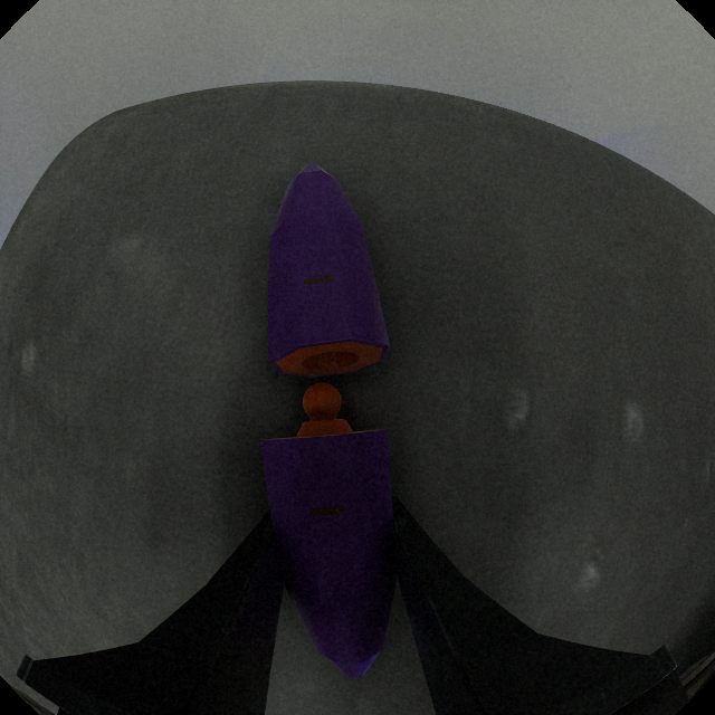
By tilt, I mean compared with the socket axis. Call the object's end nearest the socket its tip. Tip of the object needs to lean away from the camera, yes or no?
Yes
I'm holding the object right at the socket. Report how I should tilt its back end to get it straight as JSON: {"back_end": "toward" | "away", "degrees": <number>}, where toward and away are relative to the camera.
{"back_end": "toward", "degrees": 4.0}
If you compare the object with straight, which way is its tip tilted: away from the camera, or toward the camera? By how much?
Toward the camera, 4.0 degrees
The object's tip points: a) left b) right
b
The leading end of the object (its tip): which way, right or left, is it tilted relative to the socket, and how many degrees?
Right, 1.6°
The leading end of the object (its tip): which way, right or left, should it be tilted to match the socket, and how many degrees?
Left, 1.6°
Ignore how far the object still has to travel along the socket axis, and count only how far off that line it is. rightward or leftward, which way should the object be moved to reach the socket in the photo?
rightward
